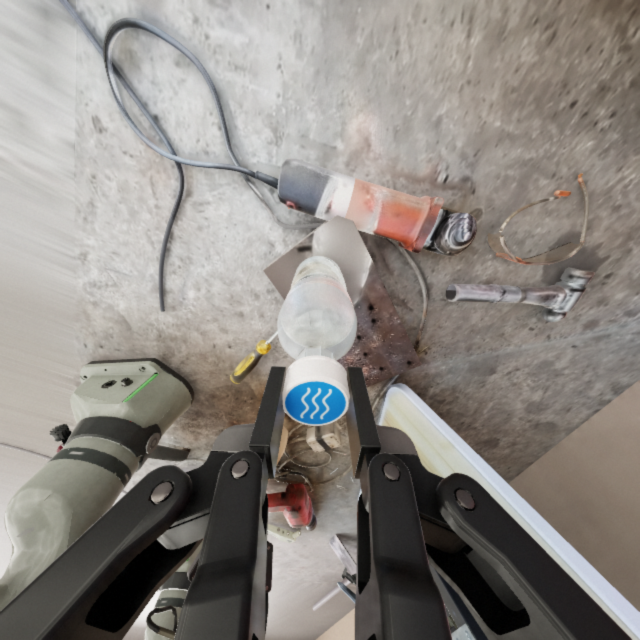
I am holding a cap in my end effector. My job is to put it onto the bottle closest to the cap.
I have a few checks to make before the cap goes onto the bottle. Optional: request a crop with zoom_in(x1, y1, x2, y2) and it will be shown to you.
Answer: zoom_in(240, 280, 400, 440)
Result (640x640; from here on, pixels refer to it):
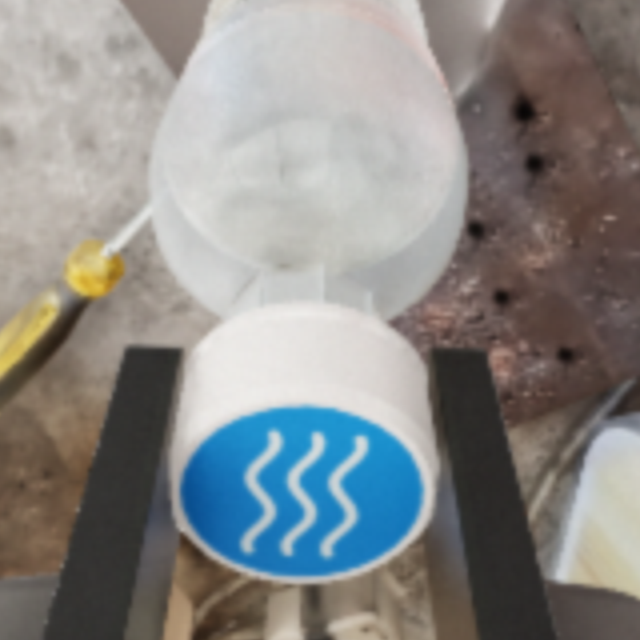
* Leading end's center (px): (304, 405)
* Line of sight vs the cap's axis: 43°
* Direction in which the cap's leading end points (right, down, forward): [0.00, -0.46, 0.89]
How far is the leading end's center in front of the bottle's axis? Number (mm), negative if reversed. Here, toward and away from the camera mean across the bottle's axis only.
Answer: 16.9
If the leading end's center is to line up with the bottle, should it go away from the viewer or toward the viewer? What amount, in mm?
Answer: Away, 16.9 mm
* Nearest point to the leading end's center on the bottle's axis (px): (300, 501)
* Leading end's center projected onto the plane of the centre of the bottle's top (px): (306, 276)
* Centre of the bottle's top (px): (303, 363)
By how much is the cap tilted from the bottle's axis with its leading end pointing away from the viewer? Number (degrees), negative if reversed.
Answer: 0
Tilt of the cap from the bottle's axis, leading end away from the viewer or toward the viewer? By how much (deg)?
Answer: 0°
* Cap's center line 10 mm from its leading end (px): (303, 468)
